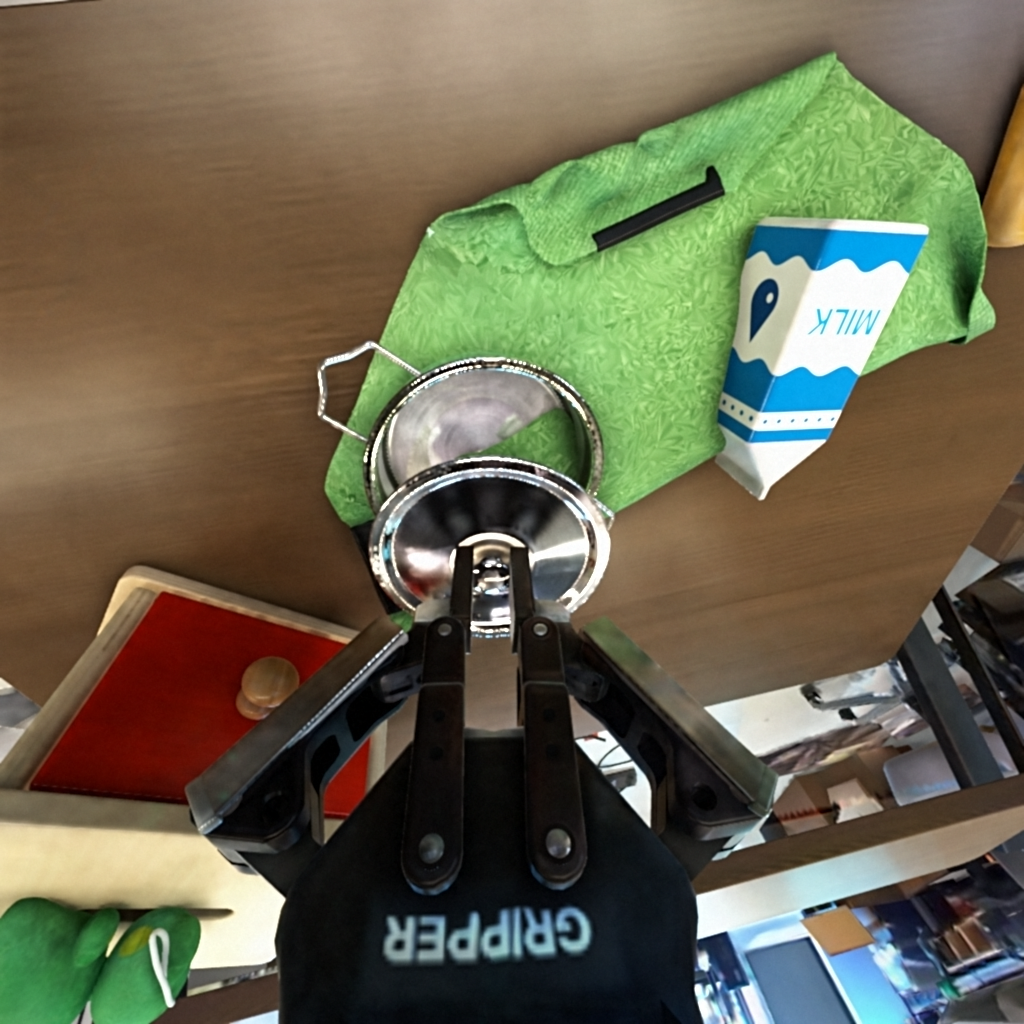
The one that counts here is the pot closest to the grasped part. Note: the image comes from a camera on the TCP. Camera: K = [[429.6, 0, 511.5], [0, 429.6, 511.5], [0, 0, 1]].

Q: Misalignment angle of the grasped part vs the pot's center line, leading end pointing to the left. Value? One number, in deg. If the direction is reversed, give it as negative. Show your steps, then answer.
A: Leading end at (491, 557)
10 mm back along its center line: (491, 574)
If it were straight, that would be at (494, 573)
The difference has a component of 3.5 px to the left
At about 2.48 px/mm, that's 3.5 / 2.48 = 1.4 mm
Its back end leans asin(1.4 / 10) = 8° that way, so its leading end points to the right
=> -8

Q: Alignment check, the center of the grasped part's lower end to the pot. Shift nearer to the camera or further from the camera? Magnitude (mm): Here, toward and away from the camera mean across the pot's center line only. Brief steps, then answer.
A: Leading end at (491, 557), pot at (489, 480)
Gap along the axis ≈ 12.9 mm
Pushed straight on, it lands at (487, 538)
Its miss has a component of 56.4 px further from the camera
Scale that way ≈ 1.92 px/mm
Offset = 56.4 / 1.92 = 29.4 mm
=> Nearer, 29.4 mm

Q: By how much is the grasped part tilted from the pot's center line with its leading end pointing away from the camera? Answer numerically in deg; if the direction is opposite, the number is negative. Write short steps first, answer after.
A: Leading end at (491, 557)
10 mm back along its center line: (491, 574)
If it were straight, that would be at (494, 573)
The difference has a component of 0.2 px further from the camera
At about 1.82 px/mm, that's 0.2 / 1.82 = 0.1 mm
Its back end leans asin(0.1 / 10) = 1° that way, so its leading end points nearer to the camera
=> -1

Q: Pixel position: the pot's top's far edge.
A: (508, 567)

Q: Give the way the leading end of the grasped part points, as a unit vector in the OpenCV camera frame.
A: [-0.04, -0.60, 0.80]

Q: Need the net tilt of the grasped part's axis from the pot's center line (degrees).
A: 8 degrees
